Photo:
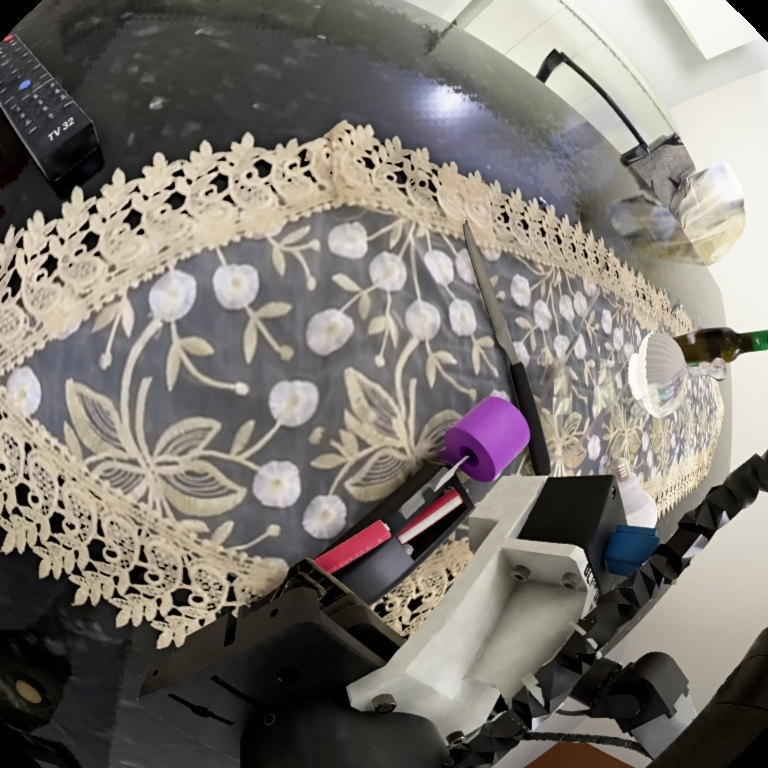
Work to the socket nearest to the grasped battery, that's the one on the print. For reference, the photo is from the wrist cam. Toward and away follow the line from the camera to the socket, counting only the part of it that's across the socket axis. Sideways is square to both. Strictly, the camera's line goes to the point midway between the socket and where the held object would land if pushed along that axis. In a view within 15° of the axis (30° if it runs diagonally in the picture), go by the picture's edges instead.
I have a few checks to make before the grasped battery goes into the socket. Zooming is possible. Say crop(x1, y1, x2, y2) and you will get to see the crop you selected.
crop(320, 440, 520, 640)
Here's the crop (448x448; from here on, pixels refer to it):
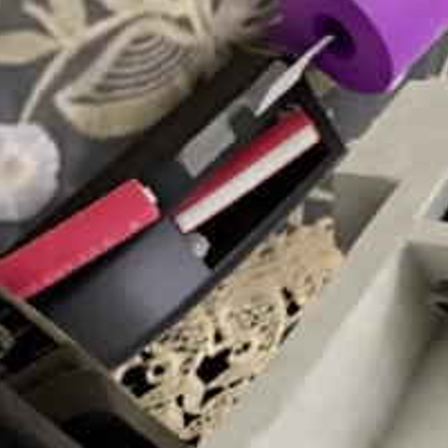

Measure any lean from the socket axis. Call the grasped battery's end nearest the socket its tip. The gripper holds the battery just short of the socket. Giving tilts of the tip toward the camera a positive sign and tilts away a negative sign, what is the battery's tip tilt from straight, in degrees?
+12.5°

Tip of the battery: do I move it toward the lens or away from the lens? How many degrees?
Away from the lens, 12.5°

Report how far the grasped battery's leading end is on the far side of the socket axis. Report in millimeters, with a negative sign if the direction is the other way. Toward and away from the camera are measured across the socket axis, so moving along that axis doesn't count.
-2

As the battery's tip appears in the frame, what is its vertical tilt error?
Tip tilted down

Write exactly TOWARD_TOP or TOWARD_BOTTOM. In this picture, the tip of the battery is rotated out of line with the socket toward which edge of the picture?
TOWARD_BOTTOM
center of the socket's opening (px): x=333, y=36
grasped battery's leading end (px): x=151, y=193
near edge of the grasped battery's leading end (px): x=151, y=193
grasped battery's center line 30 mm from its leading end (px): x=39, y=264
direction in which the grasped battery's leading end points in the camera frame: [0.83, -0.52, 0.19]
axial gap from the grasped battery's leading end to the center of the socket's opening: 61 mm
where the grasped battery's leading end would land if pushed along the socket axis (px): x=336, y=34
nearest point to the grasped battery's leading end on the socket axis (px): x=150, y=194
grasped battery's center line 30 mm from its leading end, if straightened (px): x=45, y=276
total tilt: 13.8 degrees
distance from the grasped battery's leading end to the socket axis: 2 mm
